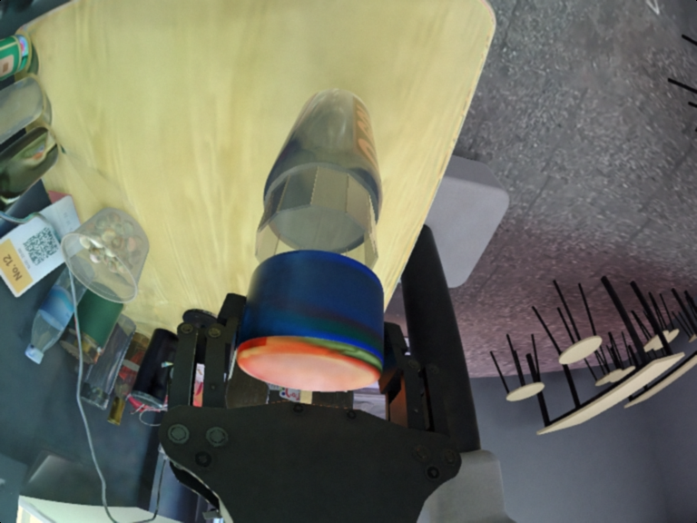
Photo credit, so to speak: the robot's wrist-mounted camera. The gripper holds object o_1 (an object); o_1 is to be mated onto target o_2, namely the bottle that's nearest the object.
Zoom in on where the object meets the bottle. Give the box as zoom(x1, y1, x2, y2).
zoom(210, 110, 470, 370)
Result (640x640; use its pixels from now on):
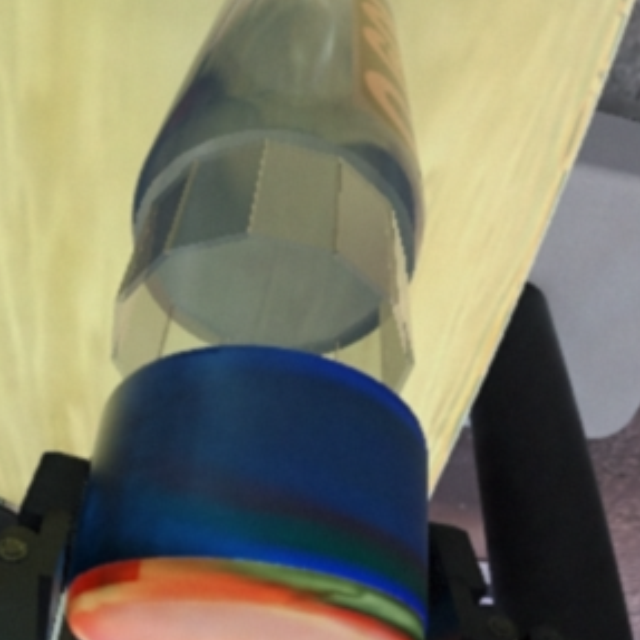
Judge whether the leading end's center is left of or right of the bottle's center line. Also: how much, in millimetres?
2.4 mm right
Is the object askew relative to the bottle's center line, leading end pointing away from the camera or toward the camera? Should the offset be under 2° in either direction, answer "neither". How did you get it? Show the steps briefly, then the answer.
If it were straight, the object would be seen about 51° from end-on
It's seen about 59° from end-on
Its tail end leans 59 - 51 = 8° away from the camera, so its leading end points toward the camera
Final answer: Toward
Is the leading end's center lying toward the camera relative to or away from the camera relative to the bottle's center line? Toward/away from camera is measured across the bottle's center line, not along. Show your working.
Leading end at [262, 449], bottle at [259, 361]
Gap along the axis ≈ 7.3 mm
Pushed straight on, it lands at [265, 420]
Its miss has a component of 57.9 px away from the camera
Scale that way ≈ 3.58 px/mm
Offset = 57.9 / 3.58 = 16.2 mm
Final answer: Away
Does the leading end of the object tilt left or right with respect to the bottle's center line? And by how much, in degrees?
0°
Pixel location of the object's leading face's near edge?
[275, 345]
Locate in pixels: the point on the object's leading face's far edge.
[253, 520]
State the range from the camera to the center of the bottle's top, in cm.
13.5 cm
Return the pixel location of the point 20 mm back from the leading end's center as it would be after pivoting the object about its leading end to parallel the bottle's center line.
[253, 537]
